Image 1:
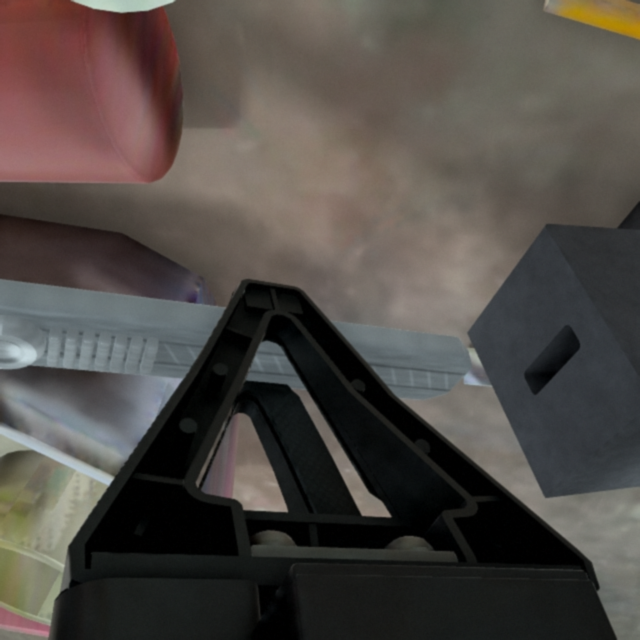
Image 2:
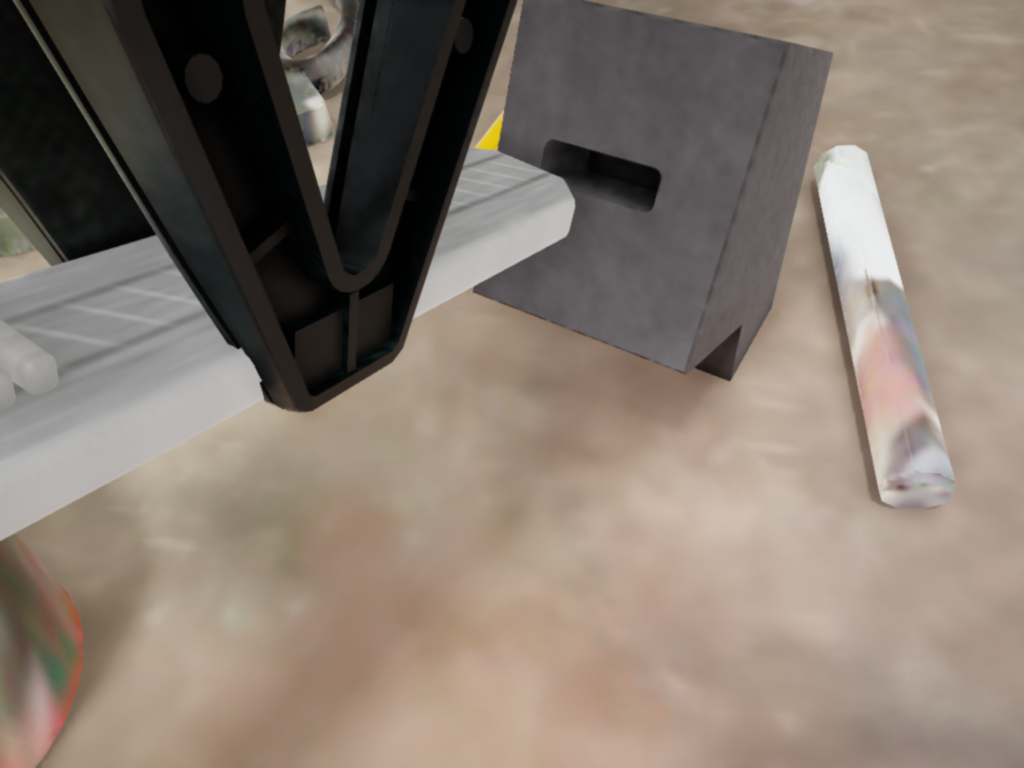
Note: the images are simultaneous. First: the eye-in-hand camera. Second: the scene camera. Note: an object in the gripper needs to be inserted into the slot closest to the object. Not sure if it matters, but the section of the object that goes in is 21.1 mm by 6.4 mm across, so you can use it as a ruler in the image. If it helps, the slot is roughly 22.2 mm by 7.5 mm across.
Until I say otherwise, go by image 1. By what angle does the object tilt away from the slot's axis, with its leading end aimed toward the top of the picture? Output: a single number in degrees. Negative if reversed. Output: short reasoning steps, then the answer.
Leading end at x=458, y=371
50 mm back along its center line: x=257, y=349
If it were straight, that would be at x=259, y=378
The difference has a component of 29.1 px toward the top of the picture
At about 4.67 px/mm, that's 29.1 / 4.67 = 6.2 mm
Its rear end leans asin(6.2 / 50) = 7° that way, so its leading end points toward the bottom of the picture
=> -7
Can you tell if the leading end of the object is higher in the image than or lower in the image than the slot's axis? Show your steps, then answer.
Leading end at x=458, y=371, slot at x=550, y=360
Gap along the axis ≈ 28.1 mm
Pushed straight in, it lands at x=550, y=368
Its miss has a component of 7.7 px toward the bottom of the picture
Scale that way ≈ 3.92 px/mm
Offset = 7.7 / 3.92 = 2.0 mm
=> Lower
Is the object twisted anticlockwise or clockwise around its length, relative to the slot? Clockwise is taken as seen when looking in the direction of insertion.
Clockwise
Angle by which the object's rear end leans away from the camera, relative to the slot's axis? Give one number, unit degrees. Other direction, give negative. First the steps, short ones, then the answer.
If it were straight, the object would be seen about 56° from end-on
It's seen about 59° from end-on
Its rear end leans 59 - 56 = 3° further from the camera, so its leading end points nearer to the camera
=> 3
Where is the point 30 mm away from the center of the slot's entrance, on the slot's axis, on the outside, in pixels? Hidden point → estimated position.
x=451, y=363
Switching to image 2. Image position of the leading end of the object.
x=527, y=183
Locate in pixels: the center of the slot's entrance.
x=597, y=175
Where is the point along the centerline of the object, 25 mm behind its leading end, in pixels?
x=415, y=227
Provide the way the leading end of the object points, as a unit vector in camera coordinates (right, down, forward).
[0.54, -0.40, 0.74]
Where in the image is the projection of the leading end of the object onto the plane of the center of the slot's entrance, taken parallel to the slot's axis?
x=606, y=168
